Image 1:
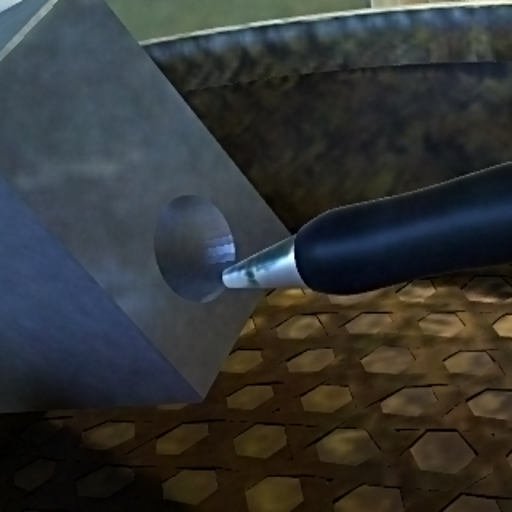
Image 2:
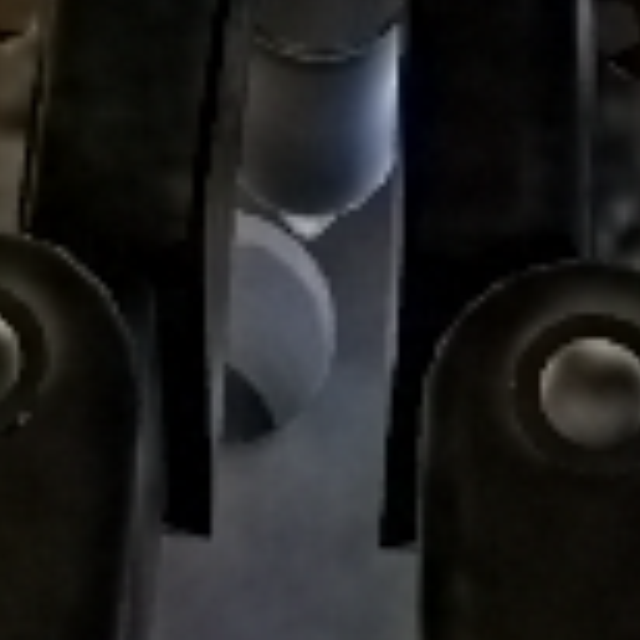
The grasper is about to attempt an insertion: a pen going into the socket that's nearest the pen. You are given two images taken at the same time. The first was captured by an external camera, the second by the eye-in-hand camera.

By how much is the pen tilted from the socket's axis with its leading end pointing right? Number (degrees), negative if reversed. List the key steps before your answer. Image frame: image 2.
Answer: Leading end at [308, 217]
30 mm back along its center line: [314, 68]
If it were straight, that would be at [368, 56]
The difference has a component of 46.3 px left
At about 16.91 px/mm, that's 46.3 / 16.91 = 2.7 mm
Its back end leans asin(2.7 / 30) = 5° that way, so its leading end points right
Final answer: 5
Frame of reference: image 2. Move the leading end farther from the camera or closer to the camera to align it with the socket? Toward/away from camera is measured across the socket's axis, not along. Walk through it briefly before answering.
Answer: Image 2: leading end at [308, 217], socket at [217, 326]
Image 1: leading end at [228, 278], socket at [195, 248]
Let g be the gap along the axis, d the offset away from image 2's camera, and s the offset to the right in image 2
s ≈ 3.3 mm
In image 2 it looks 8.2 mm out along the axis: 0.29 g + 0.96 d - 0.02 s = 8.2
In image 1 it looks 3.6 mm out along the axis: 0.68 g - 0.14 d - 0.72 s = 3.6
Solving: g = 9.9 mm, d = 5.6 mm
Final answer: Closer
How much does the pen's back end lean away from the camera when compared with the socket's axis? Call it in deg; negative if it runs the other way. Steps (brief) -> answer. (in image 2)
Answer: If it were straight, the pen would be seen about 19° from end-on
It's seen about 16° from end-on
Its back end leans 19 - 16 = 3° closer to the camera, so its leading end points farther from the camera
Final answer: -3
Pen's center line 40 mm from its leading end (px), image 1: [492, 217]
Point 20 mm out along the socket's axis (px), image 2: [248, 232]
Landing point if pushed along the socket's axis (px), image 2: [291, 264]
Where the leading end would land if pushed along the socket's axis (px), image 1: [180, 286]
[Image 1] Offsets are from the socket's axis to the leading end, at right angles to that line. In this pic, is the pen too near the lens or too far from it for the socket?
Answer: Too near
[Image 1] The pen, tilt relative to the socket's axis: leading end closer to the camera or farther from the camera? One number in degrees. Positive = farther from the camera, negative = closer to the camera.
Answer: -6
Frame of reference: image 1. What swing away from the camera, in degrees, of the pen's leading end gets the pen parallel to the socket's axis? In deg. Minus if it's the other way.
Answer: 6
